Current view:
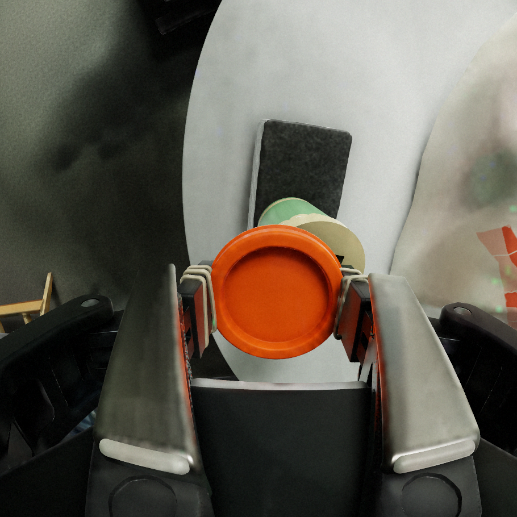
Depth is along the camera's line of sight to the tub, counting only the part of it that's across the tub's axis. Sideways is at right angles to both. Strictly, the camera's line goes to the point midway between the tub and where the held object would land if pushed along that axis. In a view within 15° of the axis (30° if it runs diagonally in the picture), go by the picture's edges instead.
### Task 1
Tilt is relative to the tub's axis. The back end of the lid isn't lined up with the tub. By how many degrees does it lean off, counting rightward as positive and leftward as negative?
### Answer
-4°
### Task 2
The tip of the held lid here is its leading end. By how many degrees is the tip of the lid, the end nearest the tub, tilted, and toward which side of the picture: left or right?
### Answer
4° to the right
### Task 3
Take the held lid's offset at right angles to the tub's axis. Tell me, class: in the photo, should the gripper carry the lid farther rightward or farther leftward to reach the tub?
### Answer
It should carry it farther rightward.
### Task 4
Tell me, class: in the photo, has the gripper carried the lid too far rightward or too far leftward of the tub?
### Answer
It has carried it too far leftward.
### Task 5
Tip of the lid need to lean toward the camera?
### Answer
Yes
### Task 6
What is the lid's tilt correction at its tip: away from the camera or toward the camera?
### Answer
The tip needs 16° toward the camera.
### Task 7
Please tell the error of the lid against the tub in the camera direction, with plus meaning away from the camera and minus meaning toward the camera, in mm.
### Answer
-6.7 mm
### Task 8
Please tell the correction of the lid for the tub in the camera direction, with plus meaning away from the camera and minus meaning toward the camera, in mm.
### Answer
+6.7 mm
